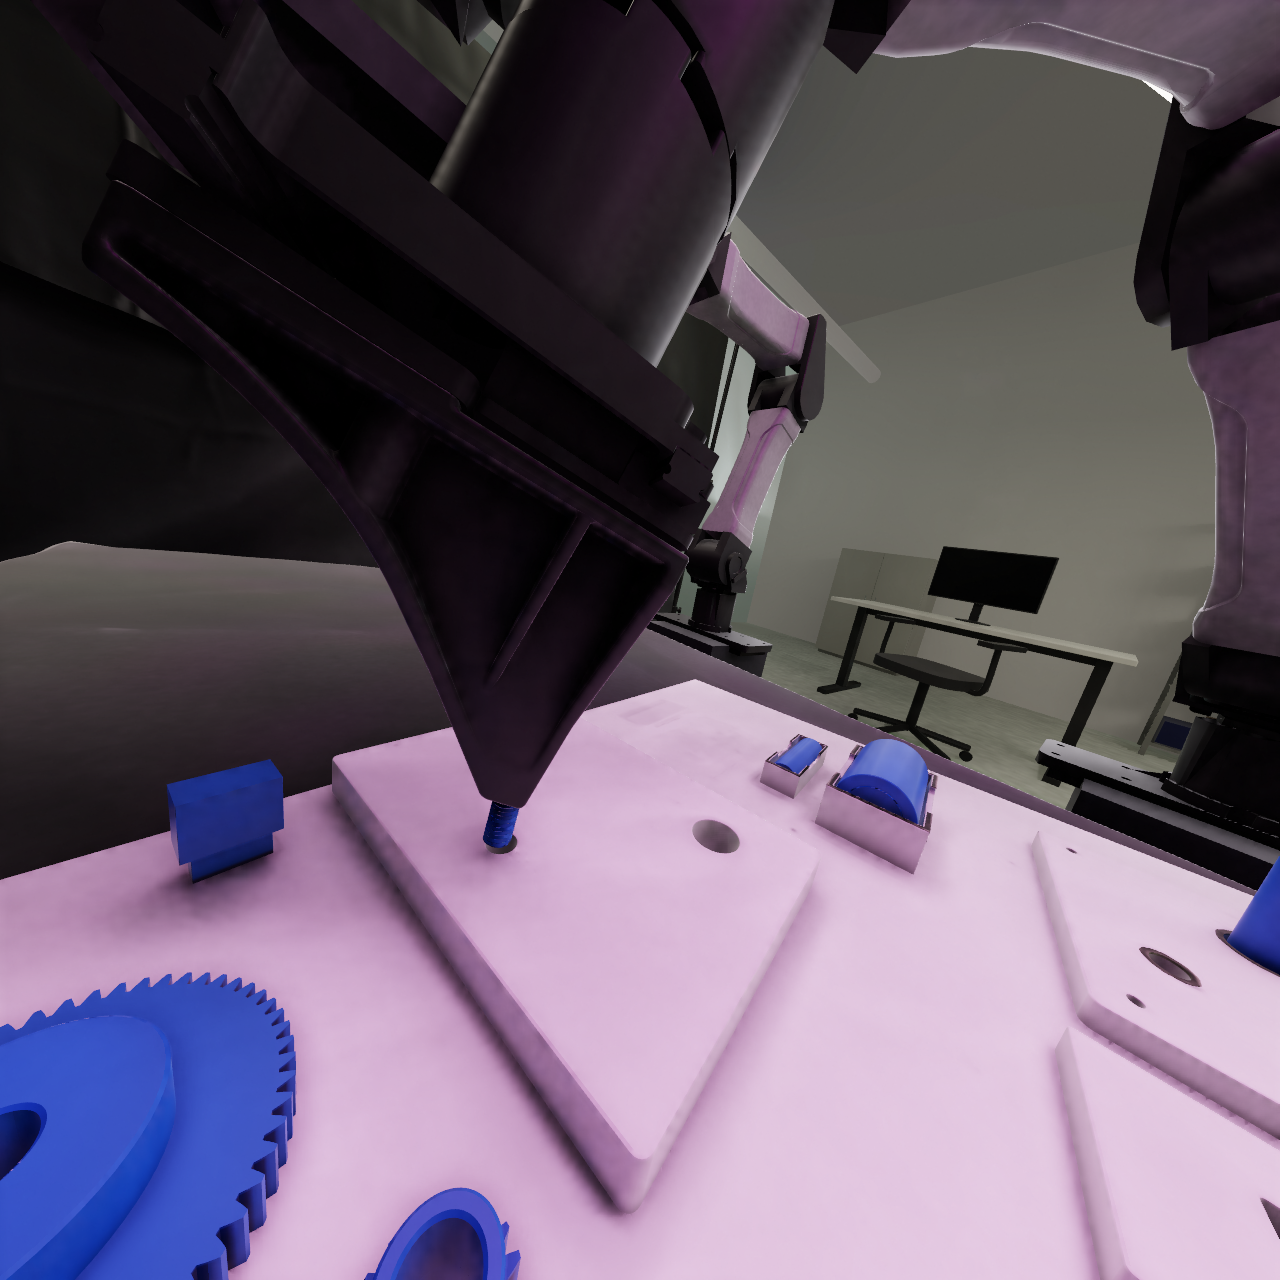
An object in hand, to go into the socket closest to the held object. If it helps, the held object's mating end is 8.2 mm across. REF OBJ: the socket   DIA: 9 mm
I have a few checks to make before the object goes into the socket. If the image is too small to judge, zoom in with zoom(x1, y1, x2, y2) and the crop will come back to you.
zoom(440, 790, 540, 890)
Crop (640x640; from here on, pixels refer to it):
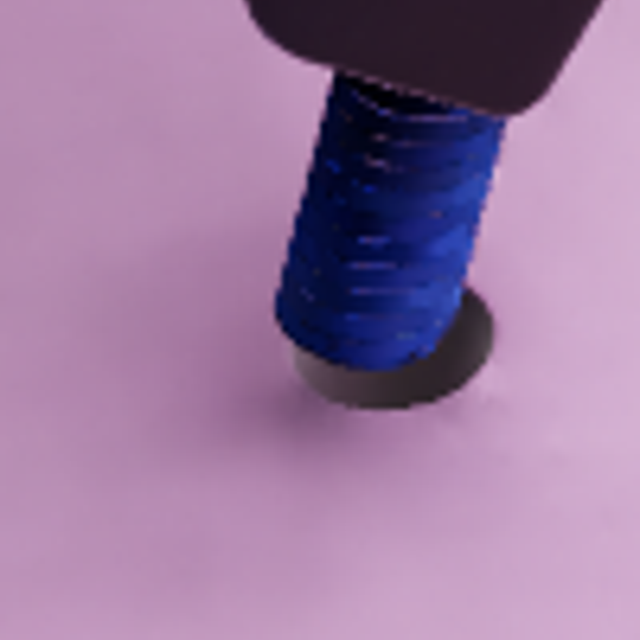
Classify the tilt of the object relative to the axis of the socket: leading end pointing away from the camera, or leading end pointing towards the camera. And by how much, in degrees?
0 degrees
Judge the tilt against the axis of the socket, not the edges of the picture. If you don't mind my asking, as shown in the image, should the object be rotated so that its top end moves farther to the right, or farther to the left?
Its top end should move 8° farther to the left.
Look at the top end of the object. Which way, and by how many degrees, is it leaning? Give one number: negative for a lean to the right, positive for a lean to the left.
-8°
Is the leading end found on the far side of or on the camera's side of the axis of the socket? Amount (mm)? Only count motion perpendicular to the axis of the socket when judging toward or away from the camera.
camera's side, 3 mm
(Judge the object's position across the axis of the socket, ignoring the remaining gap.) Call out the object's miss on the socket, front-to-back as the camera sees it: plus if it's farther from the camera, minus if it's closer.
-3 mm
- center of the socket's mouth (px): (394,334)
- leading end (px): (363,314)
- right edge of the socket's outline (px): (493,331)
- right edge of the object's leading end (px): (453,322)
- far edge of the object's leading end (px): (370,253)
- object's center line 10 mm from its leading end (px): (414,129)
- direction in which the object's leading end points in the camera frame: [-0.30, 0.94, 0.18]
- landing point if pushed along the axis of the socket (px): (356,377)
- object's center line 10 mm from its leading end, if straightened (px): (383,128)
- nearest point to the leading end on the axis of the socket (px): (401,273)
